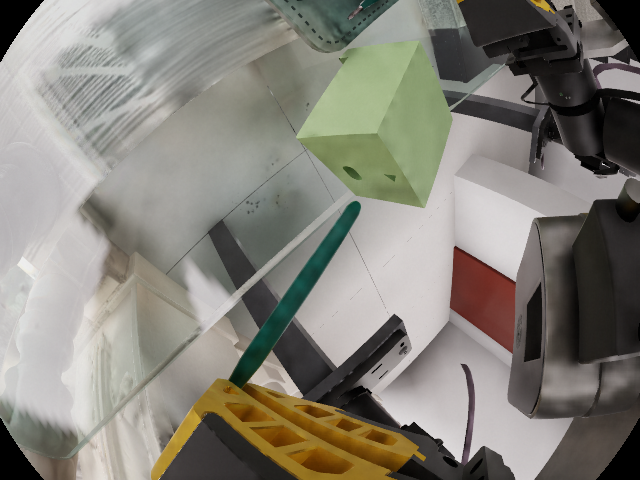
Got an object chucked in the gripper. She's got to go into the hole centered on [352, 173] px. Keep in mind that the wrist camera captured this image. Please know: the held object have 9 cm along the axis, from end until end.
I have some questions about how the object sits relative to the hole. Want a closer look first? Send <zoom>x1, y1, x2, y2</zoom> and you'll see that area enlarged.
<zoom>270, 150, 430, 310</zoom>
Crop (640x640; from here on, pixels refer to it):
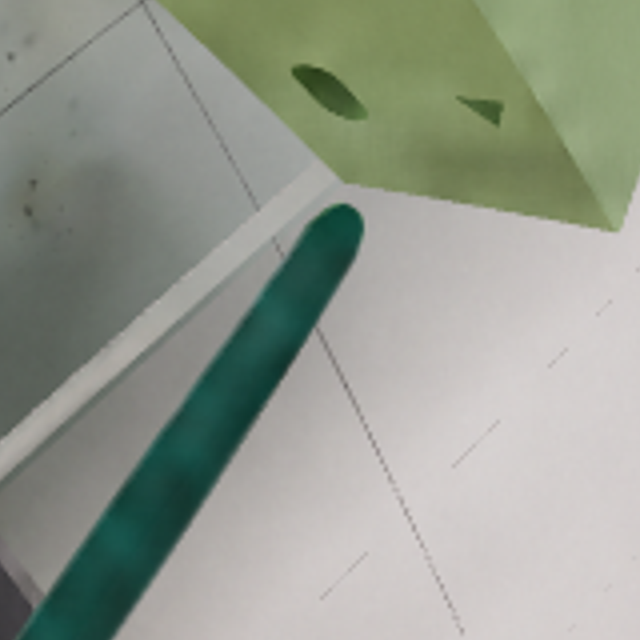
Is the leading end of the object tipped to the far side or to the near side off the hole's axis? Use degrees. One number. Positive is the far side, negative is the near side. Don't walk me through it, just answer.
-0.8
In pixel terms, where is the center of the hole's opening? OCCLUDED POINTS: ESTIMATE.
(330, 93)
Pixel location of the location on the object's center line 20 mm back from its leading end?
(213, 420)
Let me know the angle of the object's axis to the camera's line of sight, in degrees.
72.9
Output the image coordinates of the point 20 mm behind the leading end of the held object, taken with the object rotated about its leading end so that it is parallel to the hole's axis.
(245, 438)
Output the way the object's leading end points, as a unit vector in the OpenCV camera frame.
[0.55, -0.83, 0.09]
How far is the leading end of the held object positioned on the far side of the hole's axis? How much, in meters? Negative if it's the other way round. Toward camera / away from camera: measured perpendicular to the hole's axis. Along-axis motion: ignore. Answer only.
+0.003
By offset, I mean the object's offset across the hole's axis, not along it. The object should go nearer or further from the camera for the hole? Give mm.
Nearer, 3 mm.
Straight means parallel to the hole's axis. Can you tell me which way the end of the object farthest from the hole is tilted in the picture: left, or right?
Left
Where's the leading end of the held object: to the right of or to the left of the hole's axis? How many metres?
0.006 m right
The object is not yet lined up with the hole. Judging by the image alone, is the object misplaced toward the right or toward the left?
Toward the right
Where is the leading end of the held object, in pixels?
(351, 211)
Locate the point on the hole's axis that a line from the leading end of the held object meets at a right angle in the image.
(293, 169)
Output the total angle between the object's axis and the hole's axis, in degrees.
8.0
